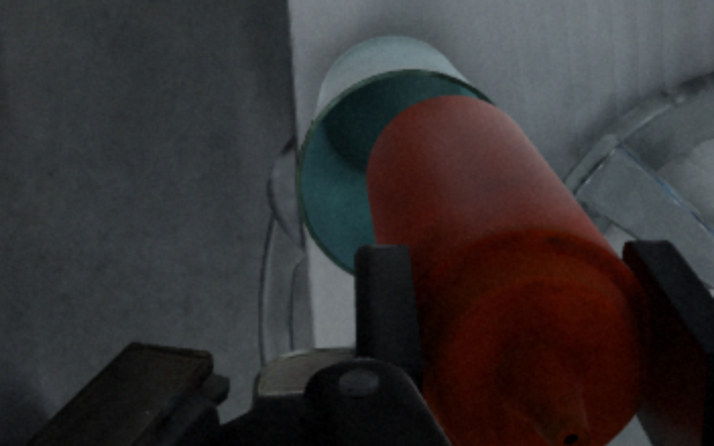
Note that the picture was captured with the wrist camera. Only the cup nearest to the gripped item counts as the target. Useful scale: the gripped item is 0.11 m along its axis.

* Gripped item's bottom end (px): [450, 176]
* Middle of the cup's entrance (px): [410, 182]
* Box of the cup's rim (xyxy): [301, 75, 518, 283]
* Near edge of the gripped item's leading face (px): [427, 97]
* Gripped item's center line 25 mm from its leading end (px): [467, 215]
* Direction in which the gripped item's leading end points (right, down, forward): [-0.06, -0.23, 0.97]
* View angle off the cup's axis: 17.3°
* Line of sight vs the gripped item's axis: 17.8°
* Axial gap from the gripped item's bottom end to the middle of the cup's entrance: 5.6 mm
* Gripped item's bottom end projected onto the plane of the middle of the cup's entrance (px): [447, 168]
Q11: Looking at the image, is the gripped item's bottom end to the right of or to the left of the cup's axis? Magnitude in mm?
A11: 8.2 mm right
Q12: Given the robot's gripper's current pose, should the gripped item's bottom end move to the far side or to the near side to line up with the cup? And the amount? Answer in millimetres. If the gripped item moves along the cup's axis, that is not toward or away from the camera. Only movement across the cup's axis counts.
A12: 0.5 mm to the far side
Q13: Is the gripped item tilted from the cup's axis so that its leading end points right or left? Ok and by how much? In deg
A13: 1.2° left
